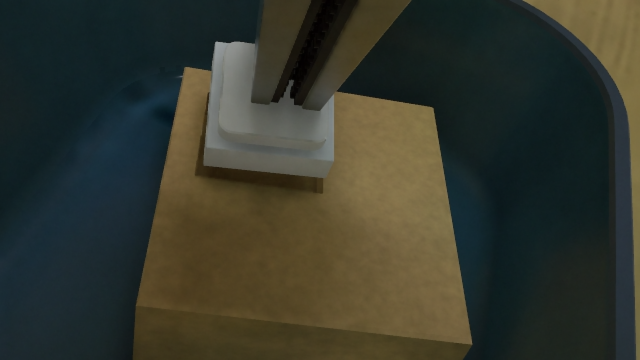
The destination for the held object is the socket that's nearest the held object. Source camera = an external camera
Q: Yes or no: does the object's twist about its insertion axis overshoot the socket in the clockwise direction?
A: No
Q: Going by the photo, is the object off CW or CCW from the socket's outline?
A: It's off 3° CCW.
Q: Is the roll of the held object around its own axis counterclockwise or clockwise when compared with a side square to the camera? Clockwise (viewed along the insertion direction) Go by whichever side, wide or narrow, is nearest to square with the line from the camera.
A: Counterclockwise
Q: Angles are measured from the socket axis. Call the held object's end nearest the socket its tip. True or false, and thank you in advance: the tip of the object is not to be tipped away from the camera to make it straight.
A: True
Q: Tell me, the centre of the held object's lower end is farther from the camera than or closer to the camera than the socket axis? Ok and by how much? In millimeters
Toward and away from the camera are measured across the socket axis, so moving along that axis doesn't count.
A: 0.0 mm
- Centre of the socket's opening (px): x=262, y=140
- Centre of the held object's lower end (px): x=267, y=119
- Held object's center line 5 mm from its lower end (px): x=270, y=109
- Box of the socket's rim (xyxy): [194, 92, 323, 194]
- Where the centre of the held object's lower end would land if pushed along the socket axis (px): x=263, y=140
